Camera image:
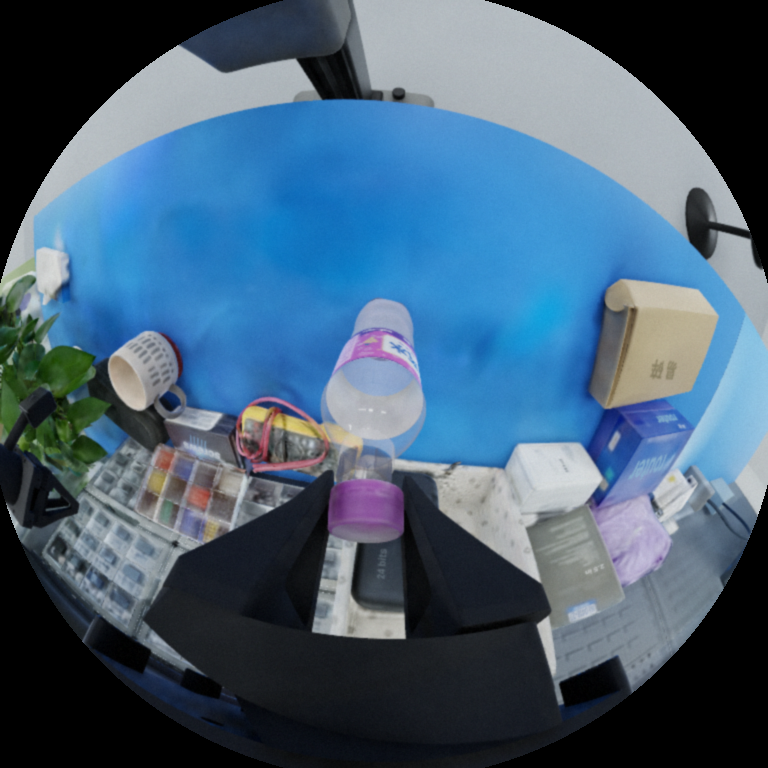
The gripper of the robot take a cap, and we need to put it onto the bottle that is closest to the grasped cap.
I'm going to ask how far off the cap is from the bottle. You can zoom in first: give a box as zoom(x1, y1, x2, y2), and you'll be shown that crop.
zoom(310, 420, 440, 550)
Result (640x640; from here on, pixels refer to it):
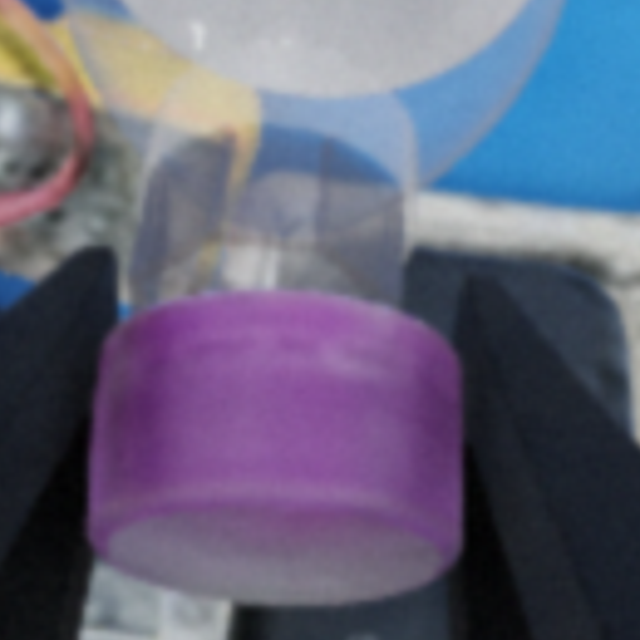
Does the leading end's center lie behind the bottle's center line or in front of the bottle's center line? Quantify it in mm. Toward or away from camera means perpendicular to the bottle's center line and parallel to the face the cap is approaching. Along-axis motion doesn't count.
in front, 0.3 mm
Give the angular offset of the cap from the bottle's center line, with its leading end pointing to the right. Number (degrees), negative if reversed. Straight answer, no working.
-3.7
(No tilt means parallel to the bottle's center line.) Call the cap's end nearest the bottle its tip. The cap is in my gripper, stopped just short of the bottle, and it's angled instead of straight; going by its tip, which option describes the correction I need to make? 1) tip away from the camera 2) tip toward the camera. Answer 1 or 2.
1
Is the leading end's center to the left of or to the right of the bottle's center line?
right
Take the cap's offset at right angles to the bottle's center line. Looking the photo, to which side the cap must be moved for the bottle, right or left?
Left
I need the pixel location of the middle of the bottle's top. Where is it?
(262, 324)
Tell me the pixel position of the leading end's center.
(279, 372)
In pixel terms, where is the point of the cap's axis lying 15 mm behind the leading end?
(274, 539)
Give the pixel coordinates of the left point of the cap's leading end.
(99, 358)
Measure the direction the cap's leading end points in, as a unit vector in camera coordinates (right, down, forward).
[0.00, -0.66, 0.75]
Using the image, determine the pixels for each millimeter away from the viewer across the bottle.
7.0
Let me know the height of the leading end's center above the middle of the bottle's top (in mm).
5.2 mm
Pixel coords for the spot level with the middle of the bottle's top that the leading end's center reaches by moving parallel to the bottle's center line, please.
(284, 325)
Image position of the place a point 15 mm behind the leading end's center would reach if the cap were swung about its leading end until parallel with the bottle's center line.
(263, 524)
